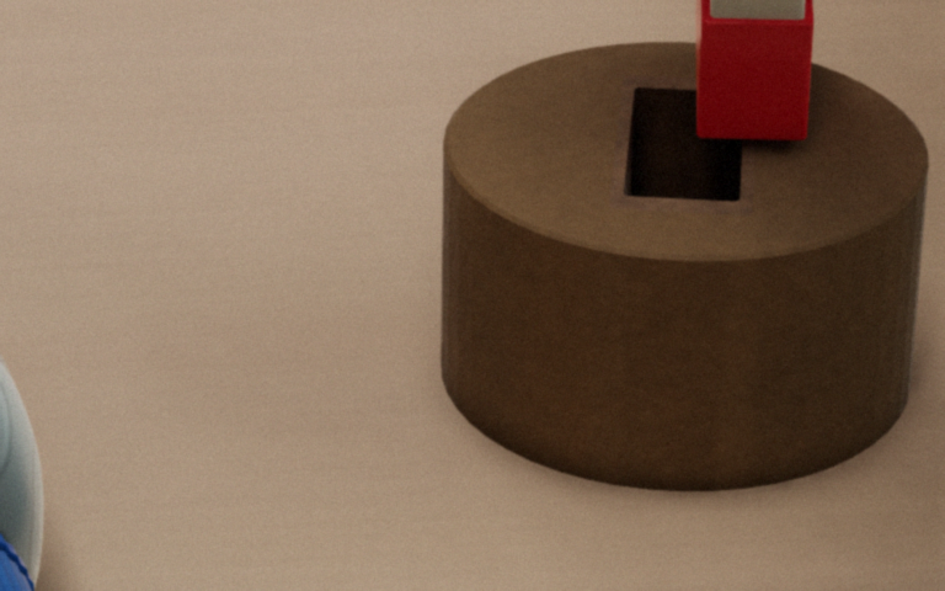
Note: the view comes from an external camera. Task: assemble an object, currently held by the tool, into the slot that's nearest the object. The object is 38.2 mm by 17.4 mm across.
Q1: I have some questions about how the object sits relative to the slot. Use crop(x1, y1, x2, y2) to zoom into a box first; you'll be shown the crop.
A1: crop(550, 0, 920, 370)
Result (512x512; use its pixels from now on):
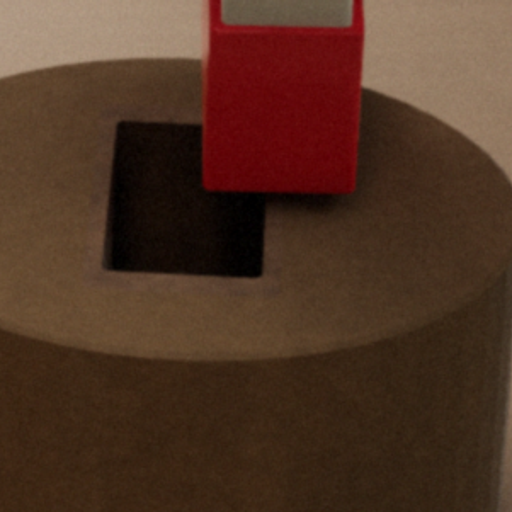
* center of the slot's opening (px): (187, 197)
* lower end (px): (276, 103)
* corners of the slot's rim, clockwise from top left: (117, 120), (269, 128), (262, 278), (101, 270)
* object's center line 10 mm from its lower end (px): (279, 31)
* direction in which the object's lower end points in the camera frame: [0.00, 0.81, 0.59]
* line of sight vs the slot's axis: 63.5 degrees
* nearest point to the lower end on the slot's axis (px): (189, 164)
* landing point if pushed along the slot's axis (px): (274, 135)
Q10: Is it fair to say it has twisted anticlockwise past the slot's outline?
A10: Yes
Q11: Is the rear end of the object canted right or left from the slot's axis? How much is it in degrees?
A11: left, 0.3 degrees
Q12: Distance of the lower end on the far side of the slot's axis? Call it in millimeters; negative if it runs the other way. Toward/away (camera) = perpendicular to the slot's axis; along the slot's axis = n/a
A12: 17
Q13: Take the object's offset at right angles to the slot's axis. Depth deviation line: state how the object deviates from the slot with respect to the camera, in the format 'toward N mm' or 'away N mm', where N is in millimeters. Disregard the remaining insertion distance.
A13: away 17 mm
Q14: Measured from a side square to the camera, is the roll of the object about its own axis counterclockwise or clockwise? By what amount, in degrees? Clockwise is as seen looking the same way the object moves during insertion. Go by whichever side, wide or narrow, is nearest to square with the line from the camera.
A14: counterclockwise, 2.5 degrees
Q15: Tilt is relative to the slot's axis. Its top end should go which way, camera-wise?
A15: Away from the camera.
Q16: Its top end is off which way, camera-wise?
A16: Toward the camera.
